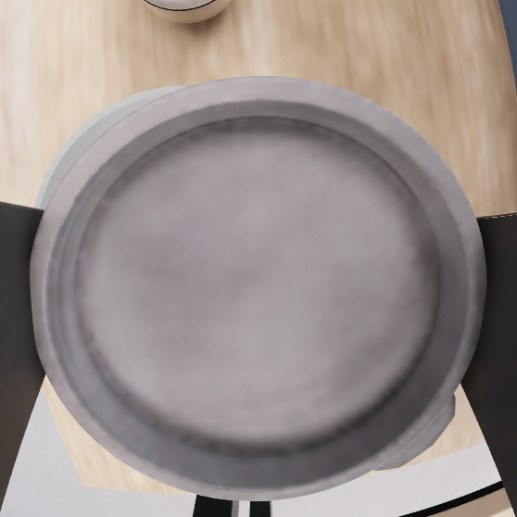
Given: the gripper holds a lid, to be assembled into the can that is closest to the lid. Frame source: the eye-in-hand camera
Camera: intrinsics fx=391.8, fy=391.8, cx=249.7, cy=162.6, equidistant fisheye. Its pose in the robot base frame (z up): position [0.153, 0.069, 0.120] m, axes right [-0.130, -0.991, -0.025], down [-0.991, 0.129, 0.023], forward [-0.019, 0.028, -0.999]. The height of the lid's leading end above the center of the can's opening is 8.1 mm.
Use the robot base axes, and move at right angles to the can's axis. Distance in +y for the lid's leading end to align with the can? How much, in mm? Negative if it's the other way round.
12.3
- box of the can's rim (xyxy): [36, 93, 358, 407]
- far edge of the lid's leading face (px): (213, 445)
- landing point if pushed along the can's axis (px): (260, 290)
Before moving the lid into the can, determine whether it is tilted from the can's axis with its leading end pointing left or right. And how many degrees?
3° left
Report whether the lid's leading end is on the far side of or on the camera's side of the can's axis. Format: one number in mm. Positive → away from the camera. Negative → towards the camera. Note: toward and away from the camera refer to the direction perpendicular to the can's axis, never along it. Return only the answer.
0.1
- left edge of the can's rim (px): (37, 214)
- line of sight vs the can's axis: 20°
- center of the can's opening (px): (186, 268)
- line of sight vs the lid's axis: 22°
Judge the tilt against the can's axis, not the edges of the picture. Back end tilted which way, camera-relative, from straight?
Toward the camera.
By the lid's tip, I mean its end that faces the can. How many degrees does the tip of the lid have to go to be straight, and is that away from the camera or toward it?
2°, toward the camera
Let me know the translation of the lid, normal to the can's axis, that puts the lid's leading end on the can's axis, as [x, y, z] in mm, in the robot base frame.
[5.4, 12.3, 0.0]
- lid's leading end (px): (260, 307)
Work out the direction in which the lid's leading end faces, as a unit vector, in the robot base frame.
[-0.01, 0.05, -1.00]
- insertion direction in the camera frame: [0.03, -0.02, 1.00]
